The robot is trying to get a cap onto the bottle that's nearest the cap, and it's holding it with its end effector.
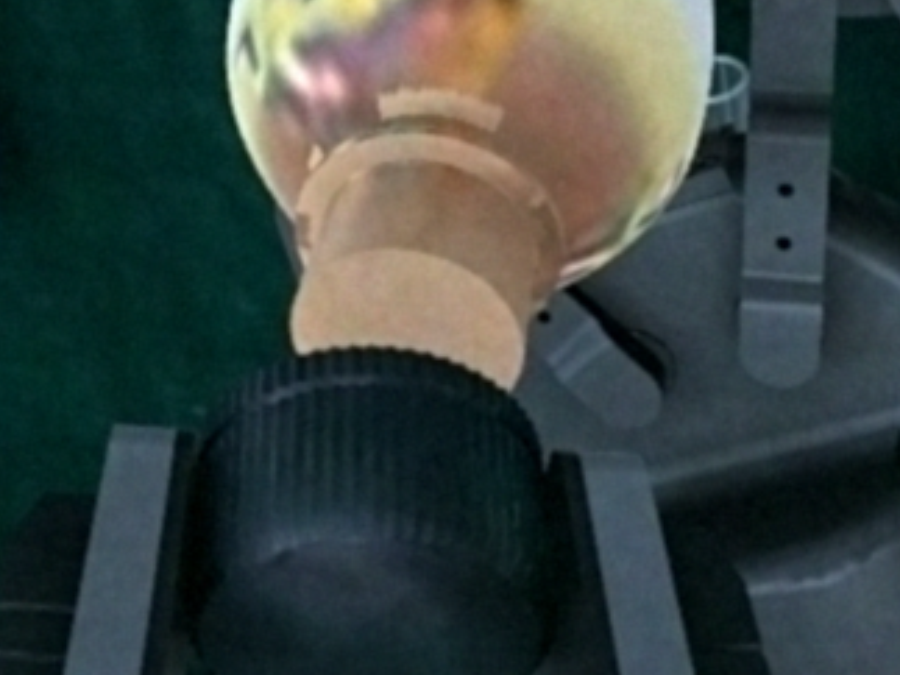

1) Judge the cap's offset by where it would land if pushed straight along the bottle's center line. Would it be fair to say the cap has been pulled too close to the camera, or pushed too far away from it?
pulled

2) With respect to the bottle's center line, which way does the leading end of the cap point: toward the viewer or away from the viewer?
Toward

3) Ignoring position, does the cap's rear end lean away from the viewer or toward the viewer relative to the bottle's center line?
Away

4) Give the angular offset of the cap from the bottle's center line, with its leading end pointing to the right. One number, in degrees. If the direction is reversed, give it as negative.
-10

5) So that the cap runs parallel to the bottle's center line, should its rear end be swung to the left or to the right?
Left
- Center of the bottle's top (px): (405, 341)
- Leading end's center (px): (367, 464)
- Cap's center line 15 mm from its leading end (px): (368, 619)
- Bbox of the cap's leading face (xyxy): [194, 343, 542, 569]
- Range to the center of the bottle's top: 16.2 cm
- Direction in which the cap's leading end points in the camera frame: [0.04, -0.60, 0.80]
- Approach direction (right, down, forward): [0.21, -0.54, 0.81]

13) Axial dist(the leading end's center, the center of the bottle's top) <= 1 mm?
No
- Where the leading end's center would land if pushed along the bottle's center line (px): (413, 257)
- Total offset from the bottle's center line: 12 mm
